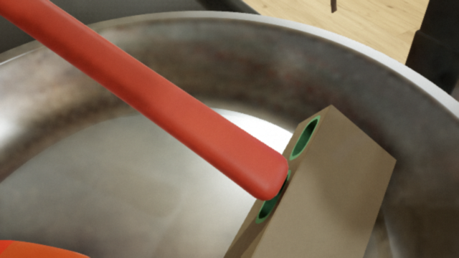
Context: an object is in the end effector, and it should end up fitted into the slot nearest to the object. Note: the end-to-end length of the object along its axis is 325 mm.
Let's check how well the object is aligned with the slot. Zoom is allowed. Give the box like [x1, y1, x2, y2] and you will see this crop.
[150, 48, 360, 258]
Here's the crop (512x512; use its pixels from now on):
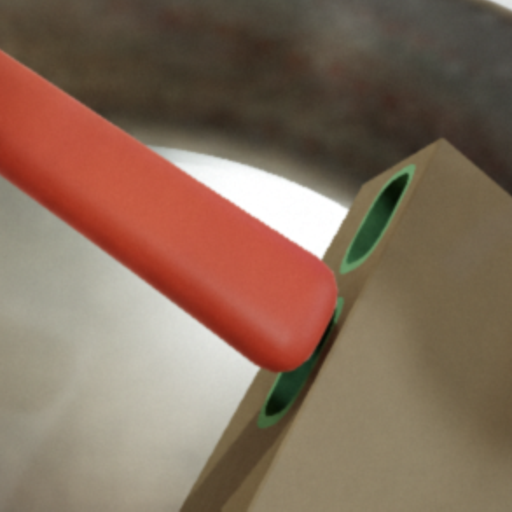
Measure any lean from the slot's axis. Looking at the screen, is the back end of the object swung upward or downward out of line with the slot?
downward
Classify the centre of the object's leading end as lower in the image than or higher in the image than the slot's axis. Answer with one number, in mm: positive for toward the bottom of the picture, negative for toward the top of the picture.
-5.2
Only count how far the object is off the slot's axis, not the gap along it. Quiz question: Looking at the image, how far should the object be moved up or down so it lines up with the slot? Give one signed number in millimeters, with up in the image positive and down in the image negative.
-5.2 mm
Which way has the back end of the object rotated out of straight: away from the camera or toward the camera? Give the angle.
Away from the camera, 5.4°
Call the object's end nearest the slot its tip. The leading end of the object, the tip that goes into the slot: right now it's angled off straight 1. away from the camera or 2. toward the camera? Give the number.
2
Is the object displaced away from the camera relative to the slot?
No
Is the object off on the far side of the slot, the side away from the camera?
No
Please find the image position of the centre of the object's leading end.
[319, 332]
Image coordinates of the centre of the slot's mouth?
[301, 360]
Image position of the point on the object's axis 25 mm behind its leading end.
[185, 239]
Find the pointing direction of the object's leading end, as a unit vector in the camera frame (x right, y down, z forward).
[0.82, 0.57, 0.04]
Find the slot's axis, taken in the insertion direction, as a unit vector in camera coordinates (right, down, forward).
[0.77, 0.62, 0.13]
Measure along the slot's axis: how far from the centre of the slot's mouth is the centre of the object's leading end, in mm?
2.3 mm
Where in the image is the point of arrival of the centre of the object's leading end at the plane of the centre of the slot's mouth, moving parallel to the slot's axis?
[331, 341]
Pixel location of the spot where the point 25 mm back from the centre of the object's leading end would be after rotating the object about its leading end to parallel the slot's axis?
[193, 230]
